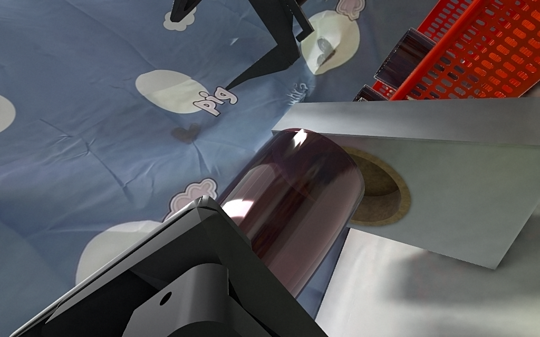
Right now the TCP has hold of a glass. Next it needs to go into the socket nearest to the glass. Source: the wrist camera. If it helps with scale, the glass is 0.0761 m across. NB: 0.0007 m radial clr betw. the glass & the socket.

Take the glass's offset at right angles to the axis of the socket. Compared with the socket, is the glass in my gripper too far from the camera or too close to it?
It's too close to the camera.

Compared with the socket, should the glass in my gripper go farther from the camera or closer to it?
It should go farther from the camera.

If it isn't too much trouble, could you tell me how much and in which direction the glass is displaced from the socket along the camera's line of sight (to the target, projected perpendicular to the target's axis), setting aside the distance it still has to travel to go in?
17.8 mm toward the camera

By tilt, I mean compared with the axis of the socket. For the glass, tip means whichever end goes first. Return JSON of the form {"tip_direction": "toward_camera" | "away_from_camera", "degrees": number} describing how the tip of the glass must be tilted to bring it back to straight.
{"tip_direction": "away_from_camera", "degrees": 2.2}

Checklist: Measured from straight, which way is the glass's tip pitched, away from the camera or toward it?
The tip is pitched 2.2° toward the camera.

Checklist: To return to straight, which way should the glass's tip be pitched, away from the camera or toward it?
The tip should be pitched 2.2° away from the camera.

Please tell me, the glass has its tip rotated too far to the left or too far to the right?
Too far to the right.

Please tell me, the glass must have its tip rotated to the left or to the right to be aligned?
To the left.

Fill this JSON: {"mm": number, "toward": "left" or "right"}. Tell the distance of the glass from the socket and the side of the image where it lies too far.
{"mm": 27.9, "toward": "left"}

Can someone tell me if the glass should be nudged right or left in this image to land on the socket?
It should be nudged right.

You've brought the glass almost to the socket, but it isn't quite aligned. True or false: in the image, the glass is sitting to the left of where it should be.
True
